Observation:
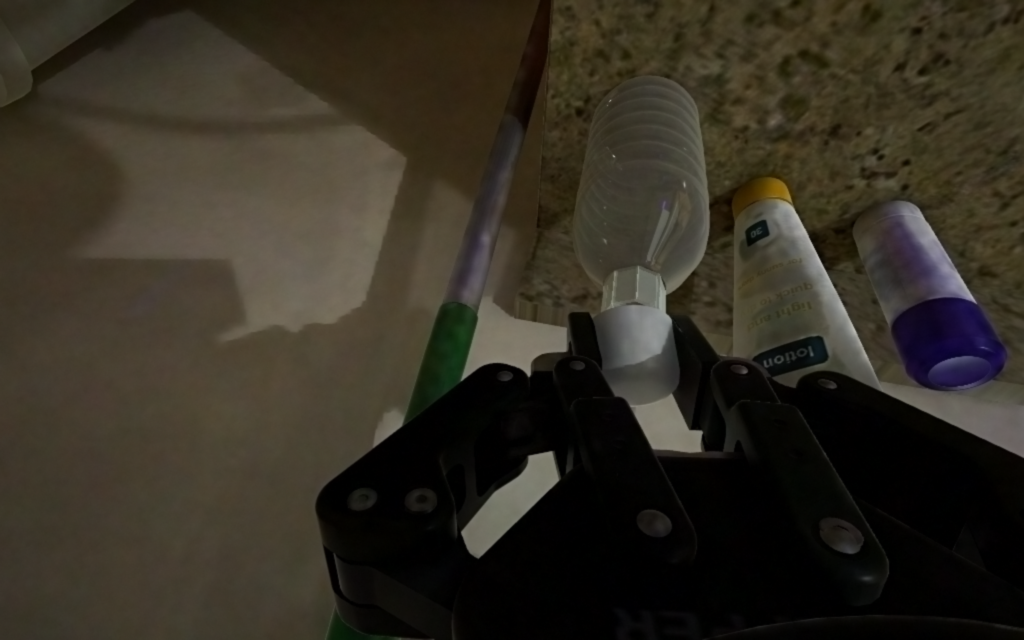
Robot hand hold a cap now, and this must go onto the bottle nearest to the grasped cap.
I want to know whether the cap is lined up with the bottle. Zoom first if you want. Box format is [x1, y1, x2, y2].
[530, 220, 750, 440]
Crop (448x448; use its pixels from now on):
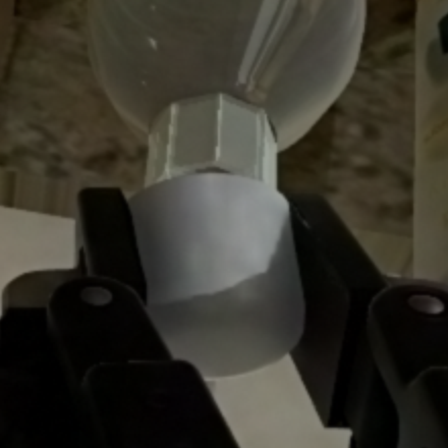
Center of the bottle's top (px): [208, 207]
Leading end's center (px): [200, 223]
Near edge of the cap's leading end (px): [206, 170]
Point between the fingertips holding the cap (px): [194, 238]
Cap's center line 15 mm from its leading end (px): [209, 304]
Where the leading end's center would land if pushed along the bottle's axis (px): [204, 165]
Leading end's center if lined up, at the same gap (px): [204, 265]
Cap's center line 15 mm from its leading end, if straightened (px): [195, 294]

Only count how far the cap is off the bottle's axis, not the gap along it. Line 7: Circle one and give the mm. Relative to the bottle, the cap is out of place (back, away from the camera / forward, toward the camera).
Forward, toward the camera, 10.1 mm

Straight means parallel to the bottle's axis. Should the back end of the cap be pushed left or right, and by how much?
Left, 8°

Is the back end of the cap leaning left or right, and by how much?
Right, 8°

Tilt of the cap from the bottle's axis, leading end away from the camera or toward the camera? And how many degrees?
9° toward
